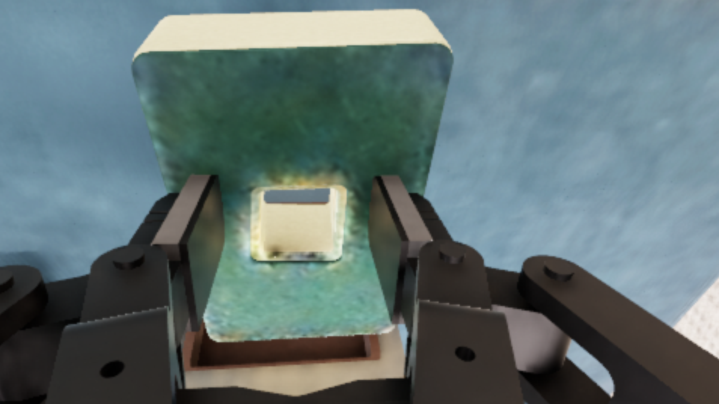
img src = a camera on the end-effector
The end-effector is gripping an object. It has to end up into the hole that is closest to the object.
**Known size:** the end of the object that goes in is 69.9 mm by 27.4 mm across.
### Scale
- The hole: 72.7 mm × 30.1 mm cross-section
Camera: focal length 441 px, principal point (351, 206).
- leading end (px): (302, 309)
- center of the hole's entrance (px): (283, 330)
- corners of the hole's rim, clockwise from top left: (200, 305), (362, 299), (372, 356), (188, 367)
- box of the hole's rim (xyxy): [188, 299, 372, 367]
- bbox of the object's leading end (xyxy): [212, 280, 389, 344]
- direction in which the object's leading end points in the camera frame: [-0.05, 0.78, 0.63]
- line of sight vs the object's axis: 37.7°
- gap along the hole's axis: 17.1 mm
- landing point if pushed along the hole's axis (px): (302, 335)
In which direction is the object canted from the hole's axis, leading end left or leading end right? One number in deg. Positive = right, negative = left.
+1.1
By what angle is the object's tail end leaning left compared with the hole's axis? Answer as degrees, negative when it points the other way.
+1.1
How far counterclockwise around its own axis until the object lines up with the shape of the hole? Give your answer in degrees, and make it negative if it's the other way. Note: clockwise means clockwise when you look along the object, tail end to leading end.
+0.8
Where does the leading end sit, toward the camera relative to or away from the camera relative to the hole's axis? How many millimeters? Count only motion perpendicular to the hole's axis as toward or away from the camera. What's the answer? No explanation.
3.0 mm toward
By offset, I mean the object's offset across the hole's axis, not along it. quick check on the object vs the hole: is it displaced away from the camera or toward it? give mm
toward the camera, 3.0 mm
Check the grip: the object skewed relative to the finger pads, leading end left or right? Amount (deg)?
1.1° right
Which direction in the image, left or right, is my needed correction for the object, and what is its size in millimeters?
Left, 8.1 mm
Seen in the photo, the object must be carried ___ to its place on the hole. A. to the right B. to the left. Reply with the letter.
B
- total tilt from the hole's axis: 1.1°
